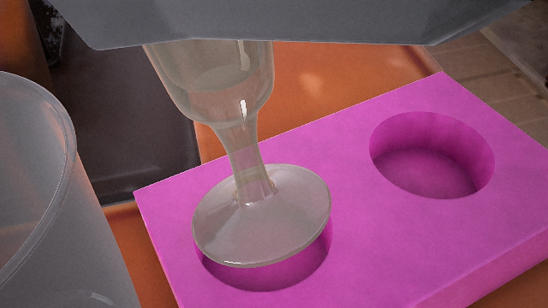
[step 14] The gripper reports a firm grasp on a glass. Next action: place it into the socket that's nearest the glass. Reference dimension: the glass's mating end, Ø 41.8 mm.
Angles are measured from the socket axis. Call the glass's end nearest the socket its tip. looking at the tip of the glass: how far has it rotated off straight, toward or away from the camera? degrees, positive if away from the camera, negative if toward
-12°
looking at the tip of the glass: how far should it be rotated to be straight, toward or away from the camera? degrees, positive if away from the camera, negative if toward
+12°
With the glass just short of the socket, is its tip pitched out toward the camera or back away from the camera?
Out toward the camera
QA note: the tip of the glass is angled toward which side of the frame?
Right
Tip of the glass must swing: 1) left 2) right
1
